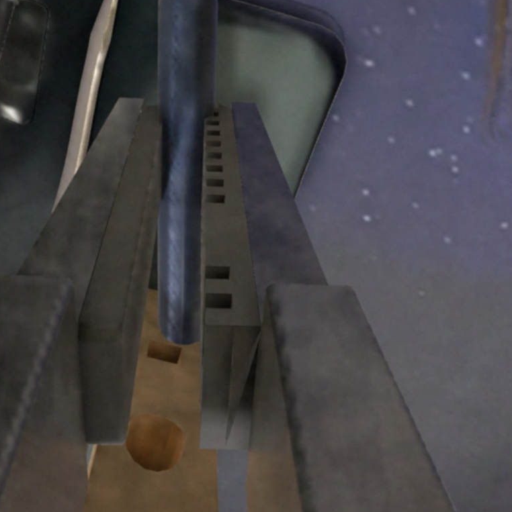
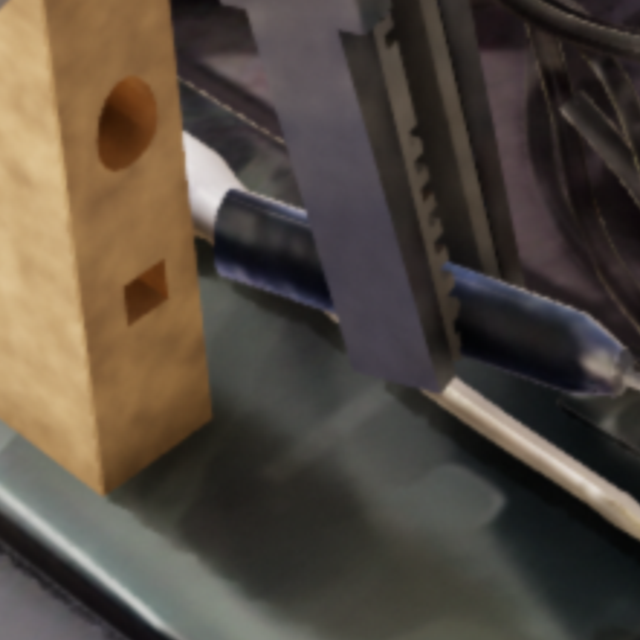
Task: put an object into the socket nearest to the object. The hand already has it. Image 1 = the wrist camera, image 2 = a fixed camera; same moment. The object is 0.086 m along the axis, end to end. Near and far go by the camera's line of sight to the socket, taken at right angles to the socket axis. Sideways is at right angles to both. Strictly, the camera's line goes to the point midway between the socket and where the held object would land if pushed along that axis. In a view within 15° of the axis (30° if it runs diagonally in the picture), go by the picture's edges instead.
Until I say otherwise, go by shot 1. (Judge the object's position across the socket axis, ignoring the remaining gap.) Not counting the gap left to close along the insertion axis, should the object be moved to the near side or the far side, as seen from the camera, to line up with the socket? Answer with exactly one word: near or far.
near

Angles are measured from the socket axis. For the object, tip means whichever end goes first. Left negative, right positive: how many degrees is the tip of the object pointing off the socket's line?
14.1°

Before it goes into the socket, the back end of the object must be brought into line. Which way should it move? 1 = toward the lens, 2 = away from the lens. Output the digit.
2
